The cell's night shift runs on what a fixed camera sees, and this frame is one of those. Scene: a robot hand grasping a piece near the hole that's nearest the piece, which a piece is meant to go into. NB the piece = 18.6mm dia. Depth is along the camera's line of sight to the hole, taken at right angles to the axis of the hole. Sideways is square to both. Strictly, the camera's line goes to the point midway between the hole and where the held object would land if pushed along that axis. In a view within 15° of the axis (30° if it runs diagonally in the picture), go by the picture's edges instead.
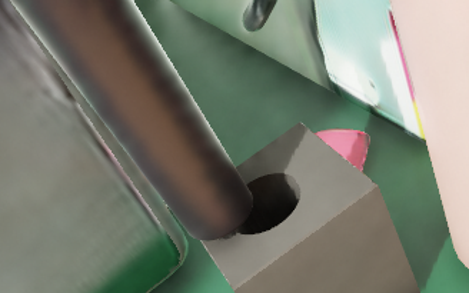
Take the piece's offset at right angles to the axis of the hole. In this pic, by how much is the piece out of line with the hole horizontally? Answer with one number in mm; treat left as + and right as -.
+10.4 mm
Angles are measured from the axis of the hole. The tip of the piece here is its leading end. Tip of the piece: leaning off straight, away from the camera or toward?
Toward
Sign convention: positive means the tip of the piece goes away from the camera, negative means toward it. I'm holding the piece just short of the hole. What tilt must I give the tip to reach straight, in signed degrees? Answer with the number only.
4.7
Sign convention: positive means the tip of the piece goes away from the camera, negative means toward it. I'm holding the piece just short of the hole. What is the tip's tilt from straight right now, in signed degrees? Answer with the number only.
-4.7
